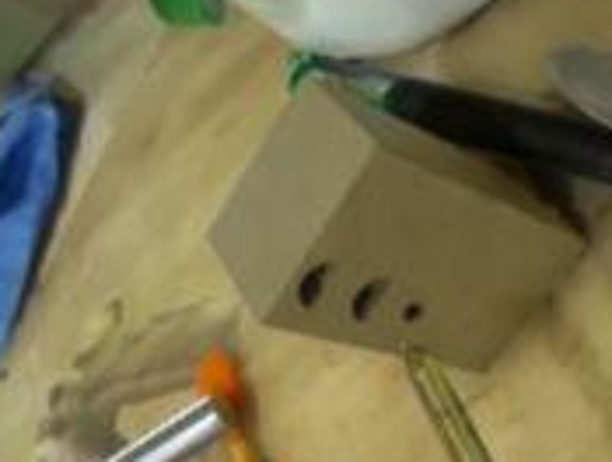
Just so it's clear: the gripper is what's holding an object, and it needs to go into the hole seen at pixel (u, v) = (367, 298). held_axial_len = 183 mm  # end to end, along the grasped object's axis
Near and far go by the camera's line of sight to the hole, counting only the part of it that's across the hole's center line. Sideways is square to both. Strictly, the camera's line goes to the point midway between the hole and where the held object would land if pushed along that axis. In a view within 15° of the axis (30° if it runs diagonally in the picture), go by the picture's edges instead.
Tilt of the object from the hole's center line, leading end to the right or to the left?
Right

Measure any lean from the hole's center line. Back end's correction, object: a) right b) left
a

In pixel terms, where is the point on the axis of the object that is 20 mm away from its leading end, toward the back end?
x=439, y=405

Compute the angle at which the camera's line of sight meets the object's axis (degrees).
59

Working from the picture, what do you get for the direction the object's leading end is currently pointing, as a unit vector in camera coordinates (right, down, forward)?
[-0.38, -0.67, 0.63]

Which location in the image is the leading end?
x=405, y=344

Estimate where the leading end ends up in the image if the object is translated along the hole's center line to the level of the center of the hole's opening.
x=357, y=281

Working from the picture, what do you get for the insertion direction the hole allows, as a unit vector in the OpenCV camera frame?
[-0.46, -0.54, 0.71]

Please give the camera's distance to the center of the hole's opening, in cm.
24.1 cm

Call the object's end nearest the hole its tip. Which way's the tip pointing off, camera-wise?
Toward the camera.

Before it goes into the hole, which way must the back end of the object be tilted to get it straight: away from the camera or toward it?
The back end must be tilted 5° toward the camera.

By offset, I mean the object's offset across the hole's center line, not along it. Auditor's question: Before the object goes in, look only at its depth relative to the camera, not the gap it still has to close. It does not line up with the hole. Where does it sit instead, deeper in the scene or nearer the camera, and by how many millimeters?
Nearer the camera, 8.2 mm
